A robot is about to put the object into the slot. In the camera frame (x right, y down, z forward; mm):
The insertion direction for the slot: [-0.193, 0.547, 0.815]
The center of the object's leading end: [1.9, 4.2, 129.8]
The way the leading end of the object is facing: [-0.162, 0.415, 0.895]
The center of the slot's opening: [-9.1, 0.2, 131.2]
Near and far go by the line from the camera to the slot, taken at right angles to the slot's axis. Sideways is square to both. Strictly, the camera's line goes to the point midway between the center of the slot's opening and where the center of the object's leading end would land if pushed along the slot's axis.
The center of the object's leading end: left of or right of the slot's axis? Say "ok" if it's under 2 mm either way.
right
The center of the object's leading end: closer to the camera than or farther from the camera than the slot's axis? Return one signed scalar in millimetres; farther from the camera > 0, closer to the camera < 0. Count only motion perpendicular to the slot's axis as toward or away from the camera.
-1
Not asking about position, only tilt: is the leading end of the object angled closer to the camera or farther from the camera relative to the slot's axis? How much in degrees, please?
farther, 9°
